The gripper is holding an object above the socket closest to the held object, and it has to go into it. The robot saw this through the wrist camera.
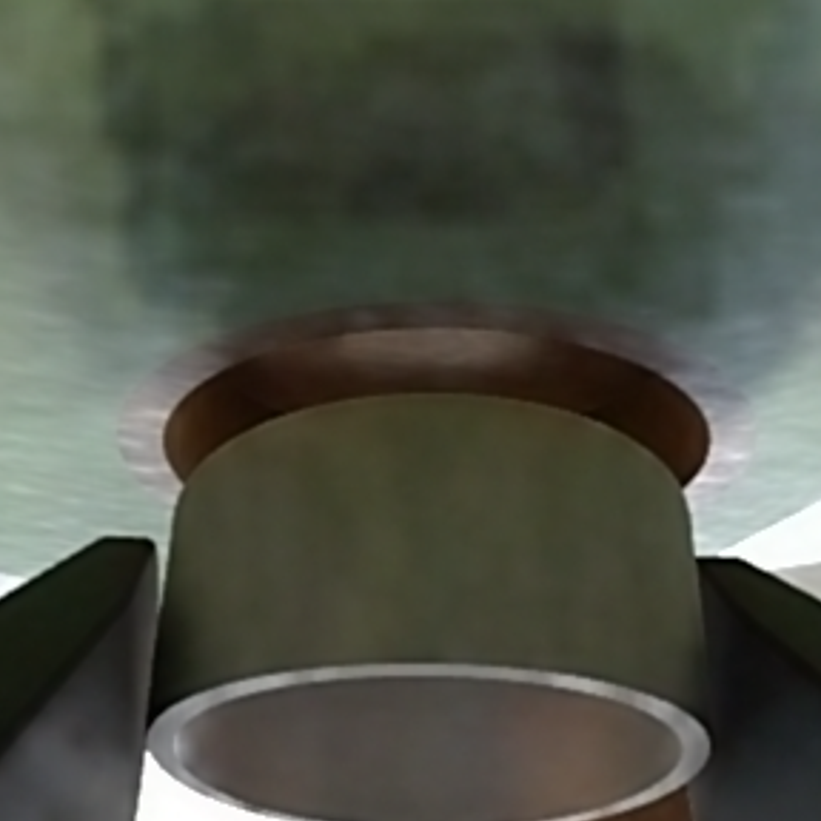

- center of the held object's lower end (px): [433, 513]
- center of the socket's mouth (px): [437, 463]
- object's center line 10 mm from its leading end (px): [431, 639]
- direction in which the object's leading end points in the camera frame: [0.07, -0.86, 0.50]
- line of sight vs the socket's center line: 67 degrees
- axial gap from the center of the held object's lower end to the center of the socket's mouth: 4.0 mm
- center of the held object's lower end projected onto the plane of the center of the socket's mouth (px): [434, 463]
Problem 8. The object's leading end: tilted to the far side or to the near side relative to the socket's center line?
far side
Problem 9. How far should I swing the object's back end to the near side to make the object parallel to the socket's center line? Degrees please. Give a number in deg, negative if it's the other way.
-5
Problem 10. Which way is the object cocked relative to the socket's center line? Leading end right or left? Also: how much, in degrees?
0 degrees
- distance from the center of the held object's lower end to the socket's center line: 0.3 mm
